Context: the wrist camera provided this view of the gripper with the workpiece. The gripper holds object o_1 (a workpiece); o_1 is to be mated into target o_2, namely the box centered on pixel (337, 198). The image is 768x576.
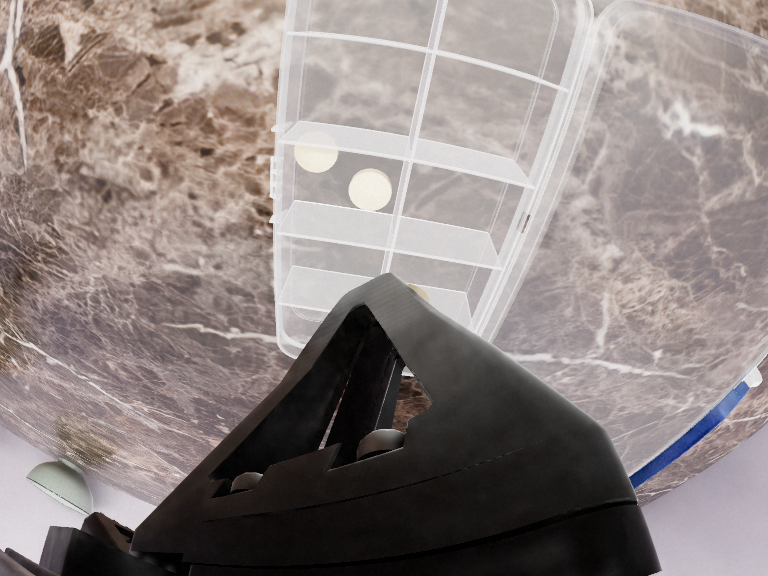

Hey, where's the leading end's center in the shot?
x=408, y=295
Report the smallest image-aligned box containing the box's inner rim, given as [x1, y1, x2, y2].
[276, 143, 409, 249]
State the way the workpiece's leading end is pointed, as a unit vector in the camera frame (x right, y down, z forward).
[0.24, -0.69, 0.68]
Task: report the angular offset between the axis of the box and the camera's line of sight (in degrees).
27
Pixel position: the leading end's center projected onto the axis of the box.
x=334, y=207
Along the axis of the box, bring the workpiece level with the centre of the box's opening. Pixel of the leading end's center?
x=408, y=284
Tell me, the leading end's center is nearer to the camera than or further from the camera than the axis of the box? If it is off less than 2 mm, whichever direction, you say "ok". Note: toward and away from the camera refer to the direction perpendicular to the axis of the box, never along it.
further
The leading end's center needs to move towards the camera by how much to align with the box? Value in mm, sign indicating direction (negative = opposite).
24
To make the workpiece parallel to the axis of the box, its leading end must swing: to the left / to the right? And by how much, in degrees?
11° left
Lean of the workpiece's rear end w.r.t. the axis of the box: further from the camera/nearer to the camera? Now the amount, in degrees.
7° further
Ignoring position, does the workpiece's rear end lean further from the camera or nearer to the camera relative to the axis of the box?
further
